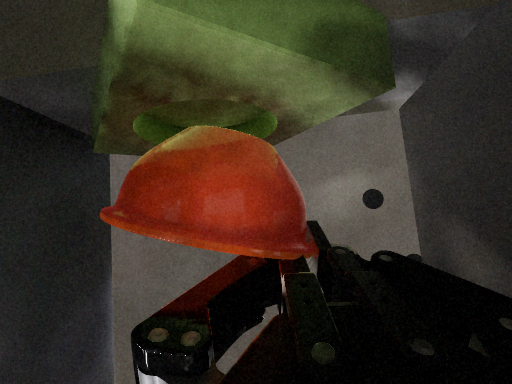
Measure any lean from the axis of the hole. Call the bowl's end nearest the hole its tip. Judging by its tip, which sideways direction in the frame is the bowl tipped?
Right
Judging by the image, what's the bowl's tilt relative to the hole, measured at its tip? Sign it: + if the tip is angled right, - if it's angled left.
15.3°
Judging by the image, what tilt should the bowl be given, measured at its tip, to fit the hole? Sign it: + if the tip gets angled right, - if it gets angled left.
-15.3°
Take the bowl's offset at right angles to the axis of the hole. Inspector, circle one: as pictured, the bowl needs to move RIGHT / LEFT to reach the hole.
Left
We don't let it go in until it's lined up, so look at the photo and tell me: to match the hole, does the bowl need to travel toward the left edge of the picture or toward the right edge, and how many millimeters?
Toward the left edge, 12.3 mm
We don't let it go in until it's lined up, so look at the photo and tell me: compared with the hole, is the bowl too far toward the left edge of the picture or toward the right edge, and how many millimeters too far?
Toward the right edge, 12.3 mm
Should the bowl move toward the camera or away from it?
away
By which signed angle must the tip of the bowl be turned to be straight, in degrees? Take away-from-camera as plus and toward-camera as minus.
+5.0°
